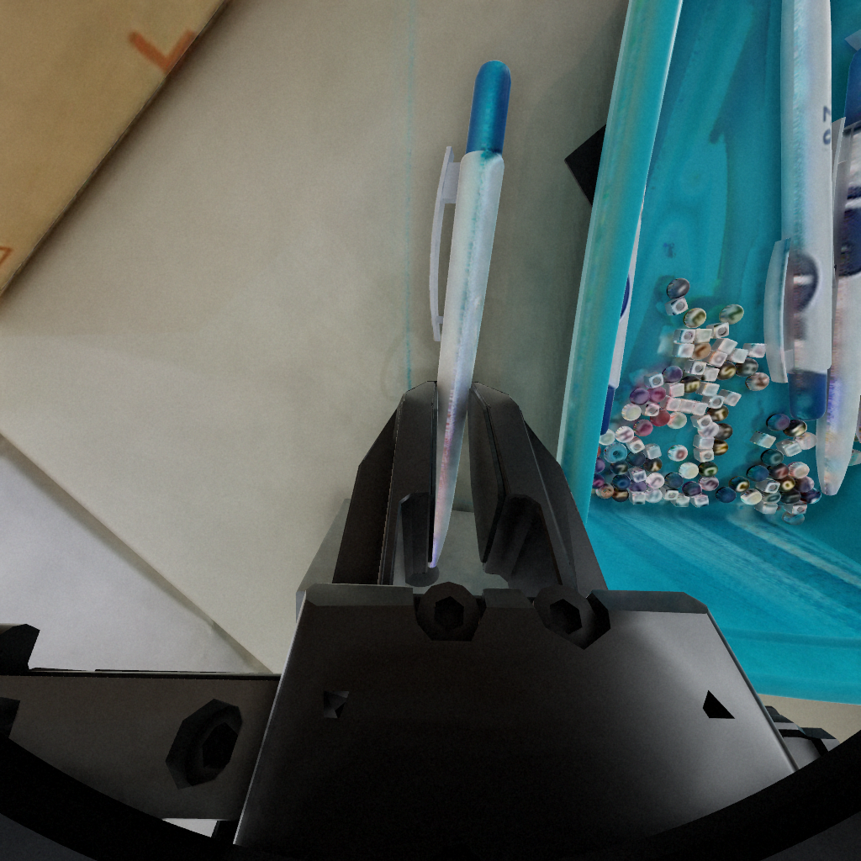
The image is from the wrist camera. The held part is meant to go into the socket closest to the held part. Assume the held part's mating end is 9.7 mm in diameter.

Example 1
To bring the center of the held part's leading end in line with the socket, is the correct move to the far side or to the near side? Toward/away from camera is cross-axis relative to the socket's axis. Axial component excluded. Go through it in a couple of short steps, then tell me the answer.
Leading end at (430, 565), socket at (418, 571)
Gap along the axis ≈ 0.0 mm
Pushed straight in, it lands at (430, 565)
Its miss has a component of 7.4 px to the far side
Scale that way ≈ 1.94 px/mm
Offset = 7.4 / 1.94 = 3.8 mm
So: near side
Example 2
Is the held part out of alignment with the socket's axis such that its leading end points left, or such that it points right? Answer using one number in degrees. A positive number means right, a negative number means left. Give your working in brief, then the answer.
Leading end at (430, 565)
50 mm back along its center line: (447, 436)
If it were straight, that would be at (449, 437)
The difference has a component of 2.2 px left
At about 3.13 px/mm, that's 2.2 / 3.13 = 0.7 mm
Its back end leans asin(0.7 / 50) = 1° that way, so its leading end points right
So: +1
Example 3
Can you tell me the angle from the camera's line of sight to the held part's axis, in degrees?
51°
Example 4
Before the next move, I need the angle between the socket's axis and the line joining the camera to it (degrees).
49°
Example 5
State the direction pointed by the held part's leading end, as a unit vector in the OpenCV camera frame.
[-0.10, 0.95, 0.30]
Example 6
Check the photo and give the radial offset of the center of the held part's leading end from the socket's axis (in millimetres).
5.6 mm
